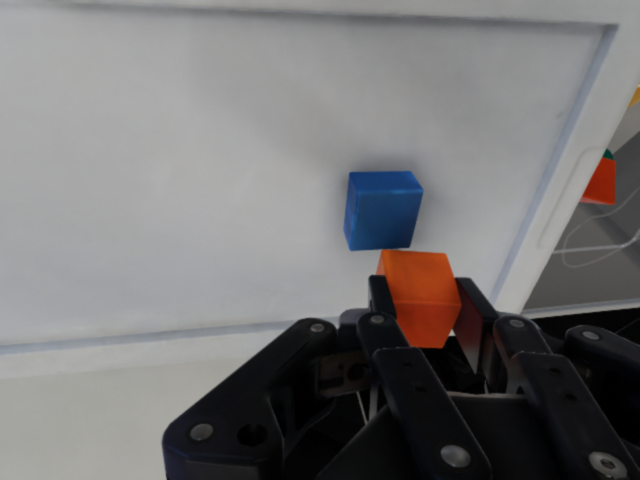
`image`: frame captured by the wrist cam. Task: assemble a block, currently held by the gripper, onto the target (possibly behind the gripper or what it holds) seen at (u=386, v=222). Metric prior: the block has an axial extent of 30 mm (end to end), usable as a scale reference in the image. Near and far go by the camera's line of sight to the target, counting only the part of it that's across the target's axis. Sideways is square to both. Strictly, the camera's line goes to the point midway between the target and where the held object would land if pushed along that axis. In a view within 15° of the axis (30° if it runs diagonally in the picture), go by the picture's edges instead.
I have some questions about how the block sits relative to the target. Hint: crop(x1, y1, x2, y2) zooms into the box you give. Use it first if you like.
crop(310, 170, 520, 380)
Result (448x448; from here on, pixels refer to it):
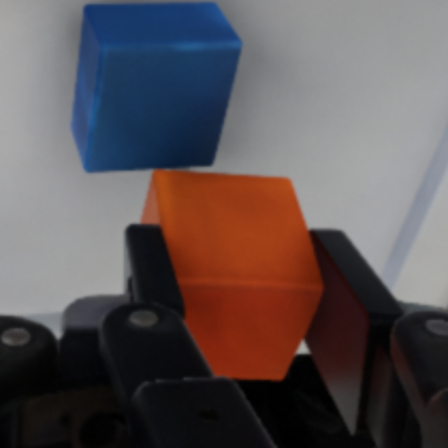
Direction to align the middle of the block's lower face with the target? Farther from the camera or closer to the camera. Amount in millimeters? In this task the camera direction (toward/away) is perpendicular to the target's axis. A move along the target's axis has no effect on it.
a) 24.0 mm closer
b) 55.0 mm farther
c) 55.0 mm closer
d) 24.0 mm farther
a
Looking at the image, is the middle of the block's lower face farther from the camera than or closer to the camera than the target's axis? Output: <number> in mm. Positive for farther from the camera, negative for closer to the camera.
24.0
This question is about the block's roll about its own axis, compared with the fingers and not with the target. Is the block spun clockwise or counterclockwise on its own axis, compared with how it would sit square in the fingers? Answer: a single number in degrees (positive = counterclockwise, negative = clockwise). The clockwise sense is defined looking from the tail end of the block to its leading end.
-5.5
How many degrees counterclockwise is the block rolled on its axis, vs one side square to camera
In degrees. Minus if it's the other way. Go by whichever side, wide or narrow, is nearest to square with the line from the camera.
-20.9
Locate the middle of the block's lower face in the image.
[206, 221]
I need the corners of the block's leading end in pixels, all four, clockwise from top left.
[152, 166], [292, 175], [255, 270], [128, 263]
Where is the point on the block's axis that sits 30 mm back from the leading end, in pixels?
[231, 335]
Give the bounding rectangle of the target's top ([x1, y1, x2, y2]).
[84, 41, 247, 176]
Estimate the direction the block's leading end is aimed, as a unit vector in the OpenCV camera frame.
[0.01, -0.66, 0.76]
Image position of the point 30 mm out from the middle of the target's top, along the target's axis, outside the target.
[209, 207]
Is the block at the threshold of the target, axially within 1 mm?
No
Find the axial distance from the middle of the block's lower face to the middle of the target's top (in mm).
11.1 mm
